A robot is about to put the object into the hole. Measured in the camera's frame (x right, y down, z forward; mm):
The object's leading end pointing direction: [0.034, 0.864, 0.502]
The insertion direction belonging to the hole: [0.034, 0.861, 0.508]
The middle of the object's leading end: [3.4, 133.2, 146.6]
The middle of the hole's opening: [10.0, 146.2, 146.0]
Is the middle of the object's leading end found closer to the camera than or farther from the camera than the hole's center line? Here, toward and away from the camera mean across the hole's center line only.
Farther
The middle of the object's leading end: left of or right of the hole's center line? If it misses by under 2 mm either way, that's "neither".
Left
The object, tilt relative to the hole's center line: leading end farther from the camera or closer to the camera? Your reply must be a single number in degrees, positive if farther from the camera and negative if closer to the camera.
0
